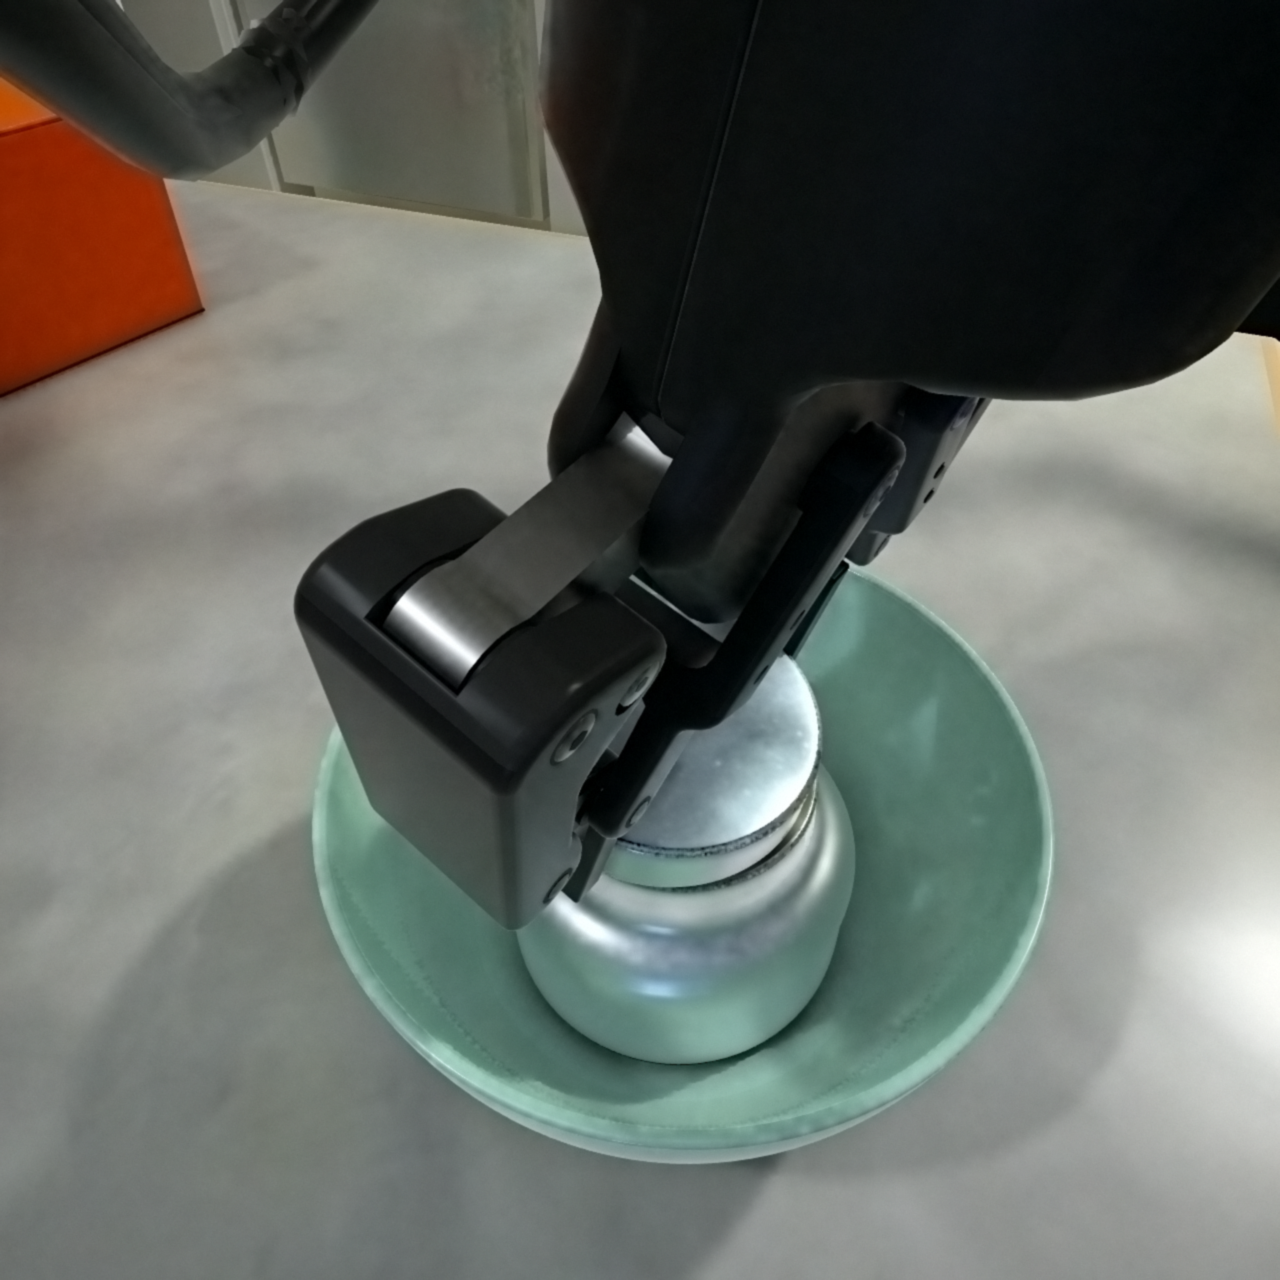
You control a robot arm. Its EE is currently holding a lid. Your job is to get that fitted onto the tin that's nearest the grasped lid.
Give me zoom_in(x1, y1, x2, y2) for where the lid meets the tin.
zoom_in(400, 500, 960, 1060)
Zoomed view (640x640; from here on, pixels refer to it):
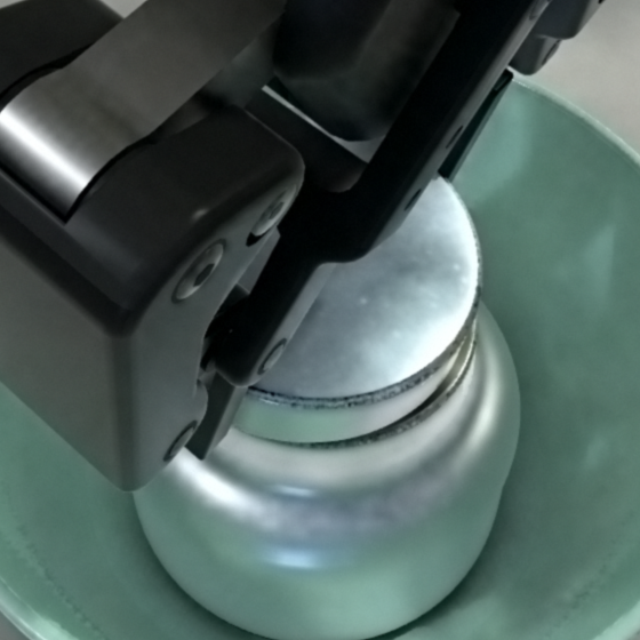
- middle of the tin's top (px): [320, 305]
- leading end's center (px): [296, 280]
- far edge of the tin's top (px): [323, 188]
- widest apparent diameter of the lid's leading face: 349 px
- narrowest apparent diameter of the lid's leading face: 292 px
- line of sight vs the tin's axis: 36.1 degrees
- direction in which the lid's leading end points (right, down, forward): [-0.12, 0.62, 0.77]
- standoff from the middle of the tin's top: 0.55 cm
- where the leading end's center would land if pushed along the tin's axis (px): [296, 298]
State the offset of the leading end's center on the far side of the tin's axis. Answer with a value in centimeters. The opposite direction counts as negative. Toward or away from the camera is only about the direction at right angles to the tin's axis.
+0.15
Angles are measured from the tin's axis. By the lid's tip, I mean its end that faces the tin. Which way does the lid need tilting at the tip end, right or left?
Right
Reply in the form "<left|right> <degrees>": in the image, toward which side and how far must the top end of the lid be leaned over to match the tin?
left 7.4
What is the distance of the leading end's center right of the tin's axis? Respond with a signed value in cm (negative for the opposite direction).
-0.47
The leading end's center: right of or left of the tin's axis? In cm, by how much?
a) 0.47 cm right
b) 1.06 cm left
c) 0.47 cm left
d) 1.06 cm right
c
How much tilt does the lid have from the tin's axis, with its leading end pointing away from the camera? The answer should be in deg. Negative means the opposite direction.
+4.7
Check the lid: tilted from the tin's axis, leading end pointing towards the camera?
no
